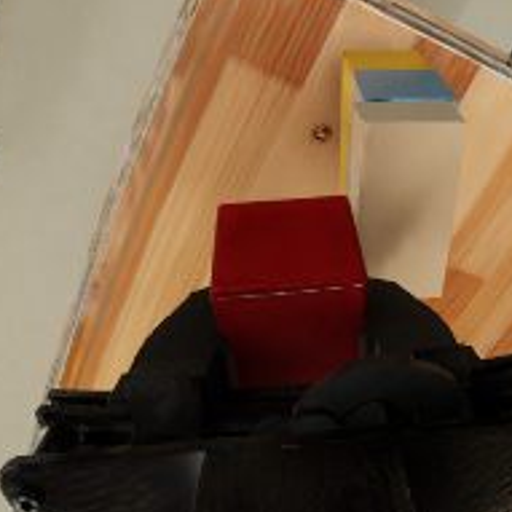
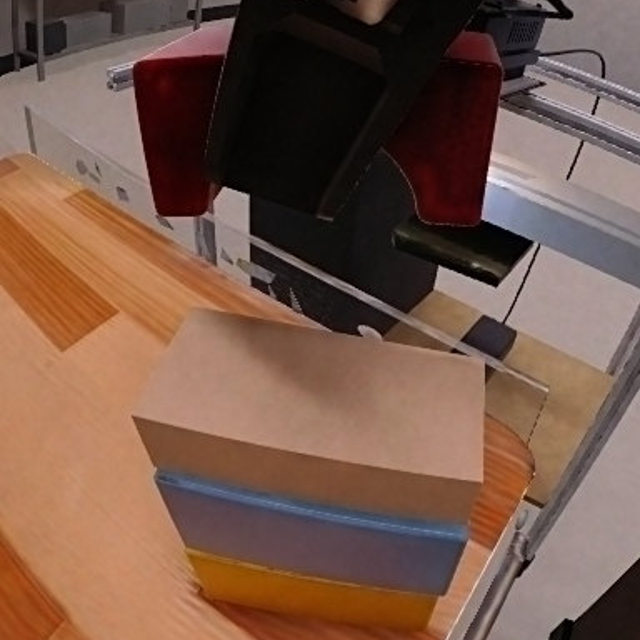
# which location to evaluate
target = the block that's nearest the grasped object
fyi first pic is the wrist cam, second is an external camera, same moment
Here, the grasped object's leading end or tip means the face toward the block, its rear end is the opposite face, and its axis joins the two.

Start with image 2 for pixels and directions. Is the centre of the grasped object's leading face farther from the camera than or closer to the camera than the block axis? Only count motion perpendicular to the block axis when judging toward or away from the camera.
farther
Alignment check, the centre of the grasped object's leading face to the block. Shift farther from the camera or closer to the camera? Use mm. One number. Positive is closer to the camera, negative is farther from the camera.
33.3
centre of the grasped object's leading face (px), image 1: (293, 291)
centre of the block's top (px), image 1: (406, 219)
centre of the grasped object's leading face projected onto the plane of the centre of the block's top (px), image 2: (317, 271)
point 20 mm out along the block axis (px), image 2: (317, 291)
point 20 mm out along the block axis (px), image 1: (420, 260)
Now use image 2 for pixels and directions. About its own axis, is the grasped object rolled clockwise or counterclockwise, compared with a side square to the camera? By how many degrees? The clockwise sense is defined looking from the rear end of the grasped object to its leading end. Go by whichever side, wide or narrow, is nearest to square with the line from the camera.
clockwise, 11°
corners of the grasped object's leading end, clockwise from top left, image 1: (216, 201), (348, 190), (354, 358), (251, 367)
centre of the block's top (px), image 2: (315, 385)
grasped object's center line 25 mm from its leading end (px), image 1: (298, 368)
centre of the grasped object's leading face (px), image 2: (323, 183)
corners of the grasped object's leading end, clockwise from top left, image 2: (208, 154), (474, 162), (482, 230), (153, 220)
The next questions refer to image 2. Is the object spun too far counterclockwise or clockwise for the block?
Counterclockwise
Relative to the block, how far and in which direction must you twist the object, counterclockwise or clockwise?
Twist it 5° clockwise.
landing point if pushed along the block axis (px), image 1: (291, 245)
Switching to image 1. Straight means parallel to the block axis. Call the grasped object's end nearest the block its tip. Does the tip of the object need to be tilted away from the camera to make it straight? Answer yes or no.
yes
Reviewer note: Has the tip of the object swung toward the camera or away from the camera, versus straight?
The tip has swung 6° toward the camera.
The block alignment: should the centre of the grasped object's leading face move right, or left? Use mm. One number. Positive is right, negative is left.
33.3
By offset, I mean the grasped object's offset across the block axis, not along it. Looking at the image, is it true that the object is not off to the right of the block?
Yes
